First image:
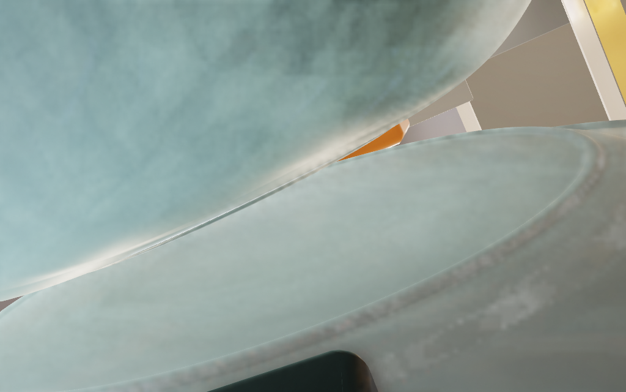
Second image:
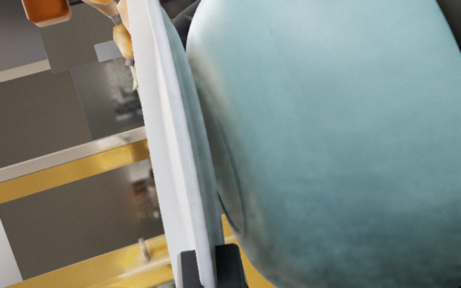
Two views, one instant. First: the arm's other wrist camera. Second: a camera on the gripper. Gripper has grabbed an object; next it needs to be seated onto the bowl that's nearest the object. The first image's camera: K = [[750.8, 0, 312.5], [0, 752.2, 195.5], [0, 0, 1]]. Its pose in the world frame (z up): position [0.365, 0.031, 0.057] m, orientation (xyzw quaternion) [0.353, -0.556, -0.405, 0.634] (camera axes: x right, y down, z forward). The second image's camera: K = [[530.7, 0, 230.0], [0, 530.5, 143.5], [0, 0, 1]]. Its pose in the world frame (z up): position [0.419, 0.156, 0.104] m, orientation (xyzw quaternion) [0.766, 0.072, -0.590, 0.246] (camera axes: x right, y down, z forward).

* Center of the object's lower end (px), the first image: (271,229)
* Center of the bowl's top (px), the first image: (238,189)
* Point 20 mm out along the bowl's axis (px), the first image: (282,280)
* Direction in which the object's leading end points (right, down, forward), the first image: [-0.32, -0.93, -0.18]
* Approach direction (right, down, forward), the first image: [-0.42, -0.90, -0.13]
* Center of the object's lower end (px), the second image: (191,167)
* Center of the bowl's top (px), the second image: (215,159)
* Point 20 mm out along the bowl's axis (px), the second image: (171,173)
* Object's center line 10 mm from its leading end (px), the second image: (169,171)
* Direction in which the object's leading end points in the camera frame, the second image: [0.97, -0.18, 0.19]
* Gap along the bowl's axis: 10.5 mm
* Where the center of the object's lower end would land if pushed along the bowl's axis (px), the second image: (213,160)
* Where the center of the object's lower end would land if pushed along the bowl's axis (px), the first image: (249,183)
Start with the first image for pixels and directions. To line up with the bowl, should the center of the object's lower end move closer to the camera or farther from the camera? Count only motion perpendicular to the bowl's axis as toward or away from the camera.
Closer
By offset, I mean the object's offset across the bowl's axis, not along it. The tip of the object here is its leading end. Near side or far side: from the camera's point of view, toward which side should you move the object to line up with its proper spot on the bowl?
Near side
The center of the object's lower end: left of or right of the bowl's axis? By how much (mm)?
2.4 mm right
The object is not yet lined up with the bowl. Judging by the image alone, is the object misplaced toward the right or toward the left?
Toward the right
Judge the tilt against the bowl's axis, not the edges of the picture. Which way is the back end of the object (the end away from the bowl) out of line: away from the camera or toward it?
Away from the camera
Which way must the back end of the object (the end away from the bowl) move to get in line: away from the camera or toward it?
Toward it
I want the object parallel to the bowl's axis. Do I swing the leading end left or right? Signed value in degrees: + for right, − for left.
-5.9
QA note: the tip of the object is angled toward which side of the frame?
Right
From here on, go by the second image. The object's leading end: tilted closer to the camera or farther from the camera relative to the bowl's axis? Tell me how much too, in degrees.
0.6 deg farther
